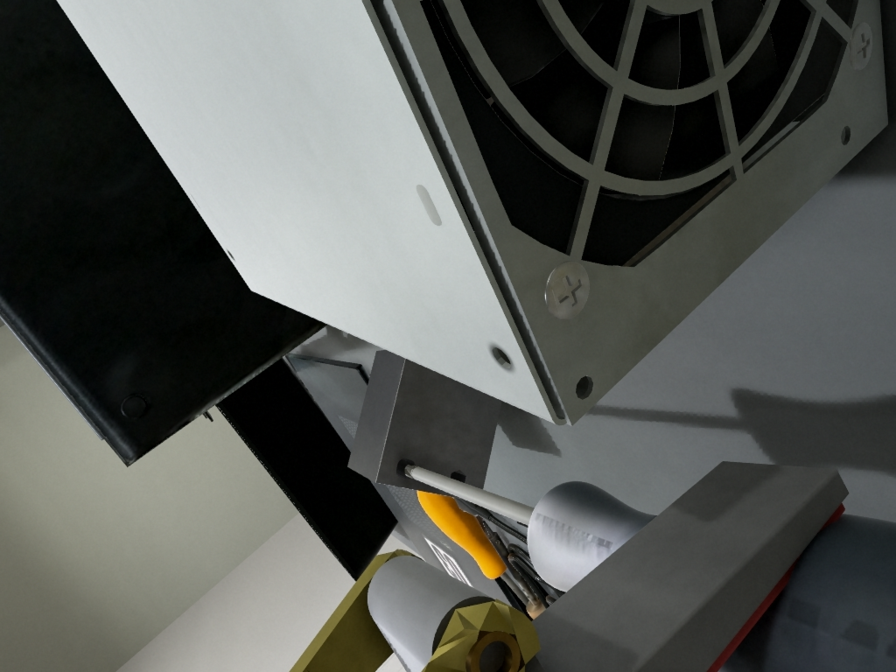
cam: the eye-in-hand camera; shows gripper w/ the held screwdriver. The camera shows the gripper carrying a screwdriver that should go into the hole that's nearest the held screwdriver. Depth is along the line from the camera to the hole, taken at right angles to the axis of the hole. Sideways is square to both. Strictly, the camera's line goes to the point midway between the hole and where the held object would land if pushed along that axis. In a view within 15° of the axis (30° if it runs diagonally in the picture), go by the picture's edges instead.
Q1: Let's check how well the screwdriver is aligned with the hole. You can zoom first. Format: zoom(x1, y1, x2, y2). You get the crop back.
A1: zoom(350, 430, 450, 530)
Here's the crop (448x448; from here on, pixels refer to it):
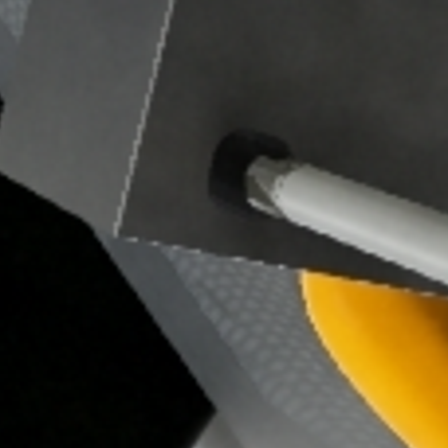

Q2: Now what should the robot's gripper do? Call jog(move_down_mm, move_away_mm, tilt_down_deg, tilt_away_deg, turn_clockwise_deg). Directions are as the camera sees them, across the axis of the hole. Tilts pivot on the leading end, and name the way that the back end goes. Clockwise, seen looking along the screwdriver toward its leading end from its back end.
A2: jog(0.1, 0.2, 1, -1, 0)
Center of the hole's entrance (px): [250, 175]
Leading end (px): [254, 175]
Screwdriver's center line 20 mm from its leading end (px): [328, 203]
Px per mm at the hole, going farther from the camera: 9.0
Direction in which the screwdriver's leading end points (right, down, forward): [-0.42, 0.06, 0.91]
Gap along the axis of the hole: 0.0013 m
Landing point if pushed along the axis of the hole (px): [249, 173]
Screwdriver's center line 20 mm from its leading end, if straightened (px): [324, 205]
